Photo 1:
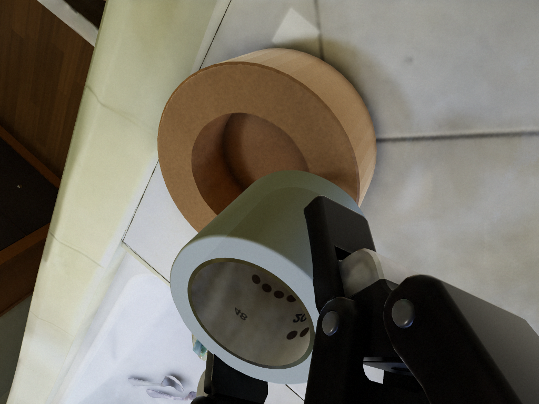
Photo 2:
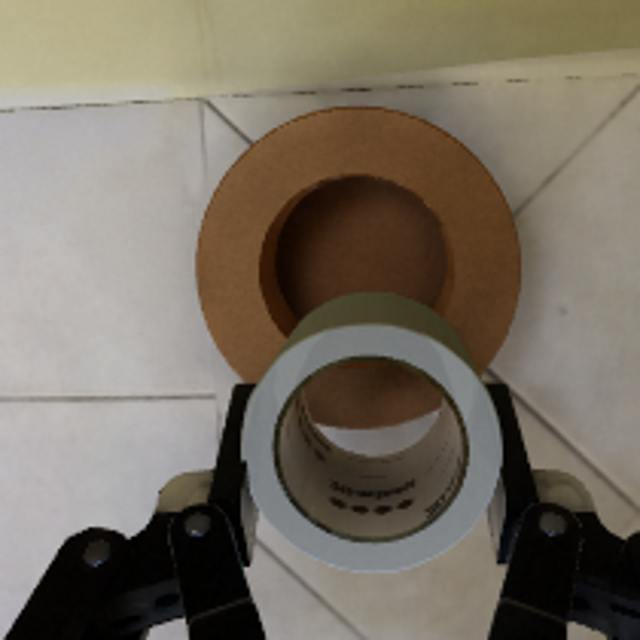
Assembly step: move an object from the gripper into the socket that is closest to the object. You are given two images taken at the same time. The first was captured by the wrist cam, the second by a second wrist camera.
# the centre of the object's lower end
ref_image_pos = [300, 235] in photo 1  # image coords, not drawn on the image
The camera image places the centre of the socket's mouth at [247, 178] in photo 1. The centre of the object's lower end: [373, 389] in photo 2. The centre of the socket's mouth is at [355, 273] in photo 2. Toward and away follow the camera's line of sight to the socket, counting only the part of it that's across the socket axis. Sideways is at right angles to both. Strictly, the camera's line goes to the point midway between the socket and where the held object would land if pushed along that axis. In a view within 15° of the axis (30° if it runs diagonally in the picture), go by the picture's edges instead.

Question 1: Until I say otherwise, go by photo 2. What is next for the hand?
Shift the object 5.7 mm left and 31.9 mm up in the image. Then guide it straight in.
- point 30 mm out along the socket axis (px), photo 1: [211, 211]
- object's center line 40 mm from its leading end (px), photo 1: [258, 300]
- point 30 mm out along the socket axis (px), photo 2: [349, 288]
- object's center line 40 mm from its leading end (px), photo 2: [370, 439]
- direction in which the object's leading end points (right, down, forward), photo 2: [0.05, -0.13, 0.99]
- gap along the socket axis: 12.0 mm
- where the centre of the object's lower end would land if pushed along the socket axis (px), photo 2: [374, 378]
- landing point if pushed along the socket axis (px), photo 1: [309, 220]
